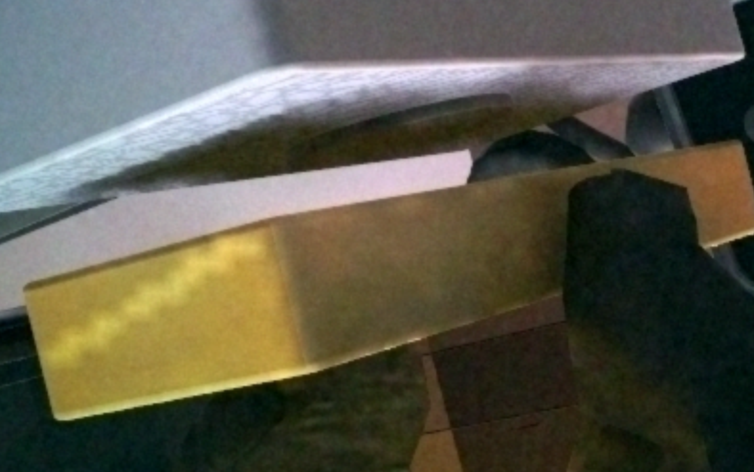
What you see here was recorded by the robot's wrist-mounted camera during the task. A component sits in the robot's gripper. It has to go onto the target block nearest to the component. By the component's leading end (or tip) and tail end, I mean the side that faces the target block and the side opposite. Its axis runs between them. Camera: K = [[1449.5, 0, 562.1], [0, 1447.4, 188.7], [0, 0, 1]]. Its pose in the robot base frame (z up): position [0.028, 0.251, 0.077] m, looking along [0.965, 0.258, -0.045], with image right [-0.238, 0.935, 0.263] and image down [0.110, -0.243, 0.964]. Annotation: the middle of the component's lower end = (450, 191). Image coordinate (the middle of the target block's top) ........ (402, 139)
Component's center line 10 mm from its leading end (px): (475, 301)
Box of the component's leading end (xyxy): [8, 133, 744, 280]
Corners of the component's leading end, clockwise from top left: (8, 280), (271, 207), (744, 133), (546, 183)
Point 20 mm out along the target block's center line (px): (466, 377)
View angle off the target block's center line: 83.9°
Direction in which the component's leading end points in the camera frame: [-0.23, -0.97, 0.02]
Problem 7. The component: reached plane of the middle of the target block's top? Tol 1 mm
No
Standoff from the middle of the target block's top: 4.4 mm
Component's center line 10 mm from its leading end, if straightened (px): (479, 300)
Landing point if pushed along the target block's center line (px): (437, 144)
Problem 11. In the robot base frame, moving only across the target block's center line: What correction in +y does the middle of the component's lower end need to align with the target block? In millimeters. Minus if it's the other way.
-4.6
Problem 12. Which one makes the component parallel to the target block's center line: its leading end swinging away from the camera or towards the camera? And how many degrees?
Away, 1.3°
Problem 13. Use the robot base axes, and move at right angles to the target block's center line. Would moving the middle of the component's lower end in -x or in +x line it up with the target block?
-x
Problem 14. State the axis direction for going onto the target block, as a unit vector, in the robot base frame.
[0.00, 0.00, -1.00]
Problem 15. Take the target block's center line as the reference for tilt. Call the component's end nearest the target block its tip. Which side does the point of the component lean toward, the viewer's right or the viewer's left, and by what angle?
The viewer's right, 2.0°
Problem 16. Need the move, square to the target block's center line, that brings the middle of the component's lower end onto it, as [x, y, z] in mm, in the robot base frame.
[-10.2, -4.6, 0.0]
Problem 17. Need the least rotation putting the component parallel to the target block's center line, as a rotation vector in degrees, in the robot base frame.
[-2, -2, 0]
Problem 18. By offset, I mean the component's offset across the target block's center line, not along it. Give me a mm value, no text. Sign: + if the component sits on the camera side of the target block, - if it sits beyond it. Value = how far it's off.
-10.8
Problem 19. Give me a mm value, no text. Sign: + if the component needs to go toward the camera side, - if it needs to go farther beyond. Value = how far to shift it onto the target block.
10.8
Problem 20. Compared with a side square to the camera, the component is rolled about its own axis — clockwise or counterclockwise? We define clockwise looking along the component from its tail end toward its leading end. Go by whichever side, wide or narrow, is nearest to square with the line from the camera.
Counterclockwise
